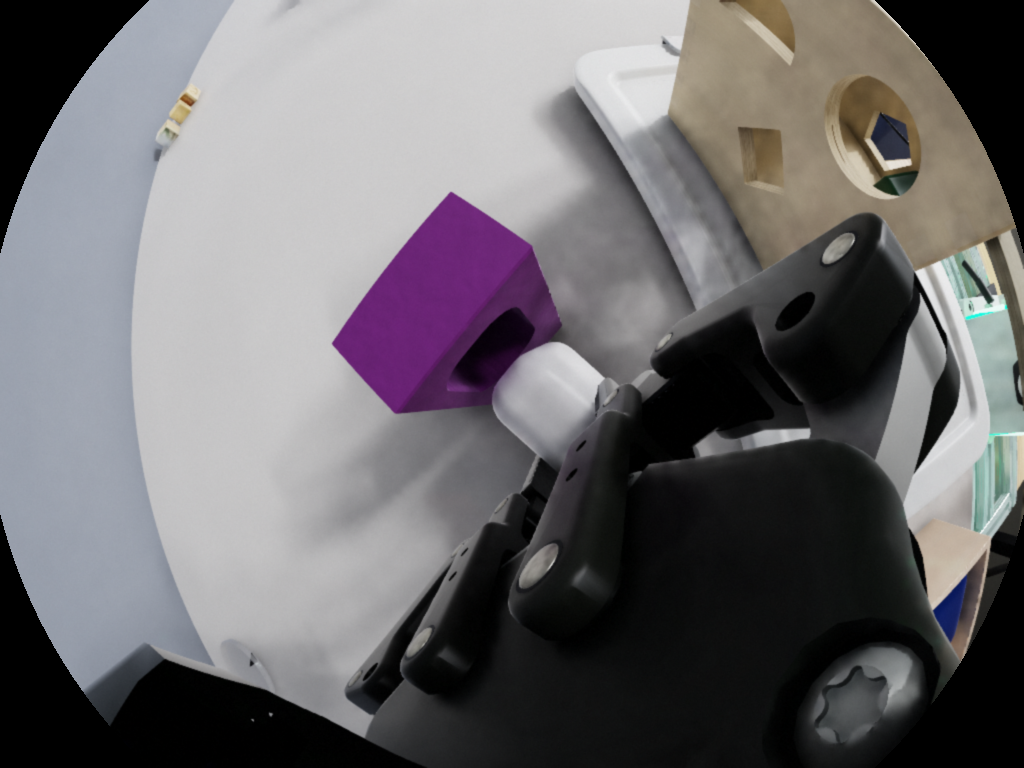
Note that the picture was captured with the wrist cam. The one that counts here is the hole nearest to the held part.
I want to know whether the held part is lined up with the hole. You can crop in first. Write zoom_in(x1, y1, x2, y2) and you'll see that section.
zoom_in(360, 210, 630, 480)
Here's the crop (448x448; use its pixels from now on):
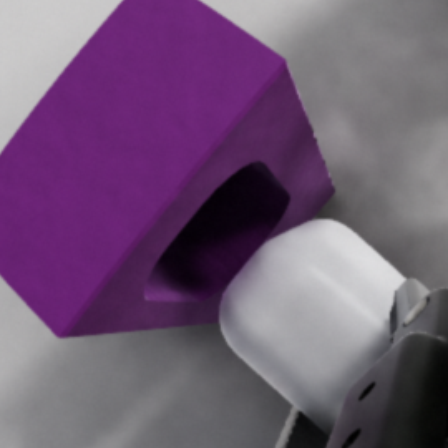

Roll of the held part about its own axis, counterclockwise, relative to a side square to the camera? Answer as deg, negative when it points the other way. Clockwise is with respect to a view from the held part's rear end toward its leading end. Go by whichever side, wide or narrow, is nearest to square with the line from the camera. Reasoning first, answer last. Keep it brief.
Across its leading end, its midline runs from (239, 284) to (290, 223)
Square to the camera, that would run from (236, 285) to (291, 223)
So it's rolled about 17° counterclockwise
So: 17

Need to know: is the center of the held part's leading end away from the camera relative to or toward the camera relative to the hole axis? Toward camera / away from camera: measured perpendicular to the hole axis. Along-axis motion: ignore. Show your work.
Leading end at (264, 254), hole at (227, 241)
Gap along the axis ≈ 4.0 mm
Pushed straight in, it lands at (251, 243)
Its miss has a component of 18.9 px away from the camera
Scale that way ≈ 1.09 px/mm
Offset = 18.9 / 1.09 = 17.3 mm
So: away

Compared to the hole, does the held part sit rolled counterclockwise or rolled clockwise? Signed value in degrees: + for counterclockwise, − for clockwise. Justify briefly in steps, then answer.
Across its leading end, its midline runs from (239, 284) to (290, 223)
Matched to the hole, that would run from (236, 285) to (291, 223)
So it's rolled about 13° counterclockwise
So: 13

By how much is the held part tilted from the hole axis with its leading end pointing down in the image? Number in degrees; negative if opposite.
-1

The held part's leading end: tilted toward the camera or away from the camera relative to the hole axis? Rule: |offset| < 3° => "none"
toward

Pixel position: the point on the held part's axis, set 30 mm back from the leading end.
(361, 341)

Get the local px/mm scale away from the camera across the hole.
1.2

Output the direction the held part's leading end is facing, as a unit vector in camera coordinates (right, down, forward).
[-0.74, -0.67, 0.08]

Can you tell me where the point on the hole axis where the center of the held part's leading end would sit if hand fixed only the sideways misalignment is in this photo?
(241, 254)
